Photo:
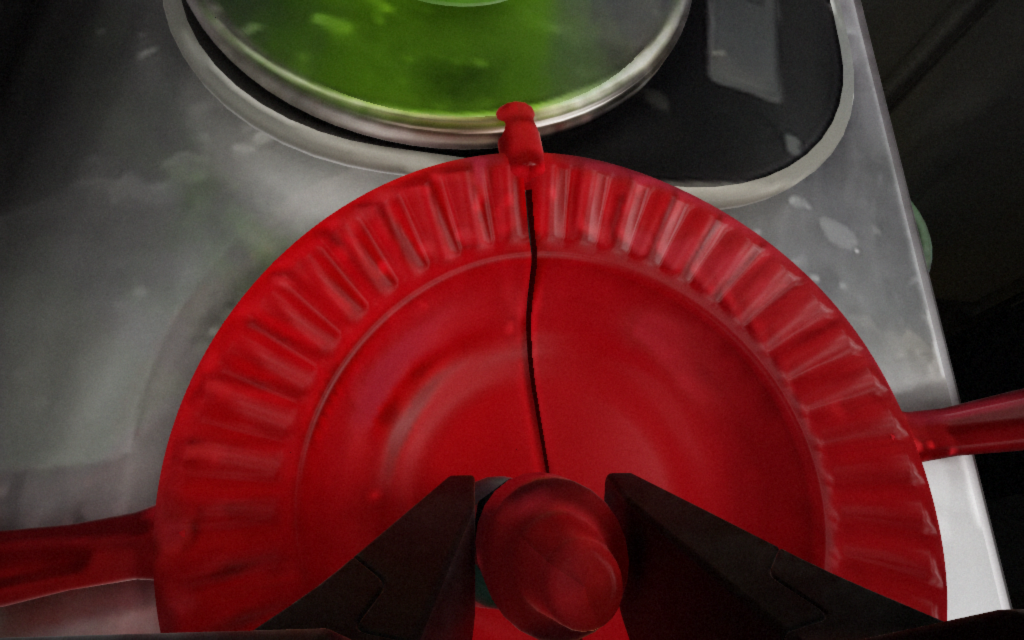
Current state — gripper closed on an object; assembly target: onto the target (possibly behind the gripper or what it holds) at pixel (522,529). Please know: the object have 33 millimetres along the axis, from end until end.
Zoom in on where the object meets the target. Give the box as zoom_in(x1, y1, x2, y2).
zoom_in(430, 390, 670, 630)
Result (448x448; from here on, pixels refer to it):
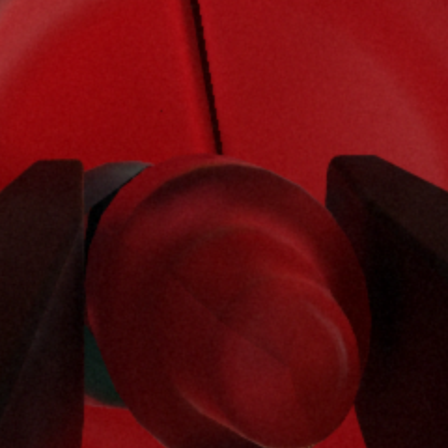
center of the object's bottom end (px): (205, 284)
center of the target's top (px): (172, 259)
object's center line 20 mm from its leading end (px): (237, 325)
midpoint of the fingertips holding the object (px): (190, 218)
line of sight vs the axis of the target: 11°
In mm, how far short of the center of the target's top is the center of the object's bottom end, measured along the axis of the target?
Can't tell exactly from nearly end-on: about 0 to 13 mm. A side view would help.
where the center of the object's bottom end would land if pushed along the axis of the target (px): (194, 289)
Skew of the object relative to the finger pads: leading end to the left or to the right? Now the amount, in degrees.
1° left
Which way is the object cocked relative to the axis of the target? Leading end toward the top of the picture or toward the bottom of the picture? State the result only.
up
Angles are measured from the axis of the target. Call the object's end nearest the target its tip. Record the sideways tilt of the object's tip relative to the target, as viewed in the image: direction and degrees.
Right, 5°
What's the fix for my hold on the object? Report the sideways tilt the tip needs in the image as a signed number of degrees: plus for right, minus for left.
-5°
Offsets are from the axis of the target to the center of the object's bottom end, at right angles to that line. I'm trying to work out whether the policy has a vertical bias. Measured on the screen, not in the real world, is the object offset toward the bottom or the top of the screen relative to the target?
Bottom
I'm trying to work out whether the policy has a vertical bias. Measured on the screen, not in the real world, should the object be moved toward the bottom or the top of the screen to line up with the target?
Top
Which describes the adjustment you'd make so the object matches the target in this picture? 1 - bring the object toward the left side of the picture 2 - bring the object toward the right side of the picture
1
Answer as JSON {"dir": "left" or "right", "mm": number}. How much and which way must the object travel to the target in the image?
{"dir": "left", "mm": 2}
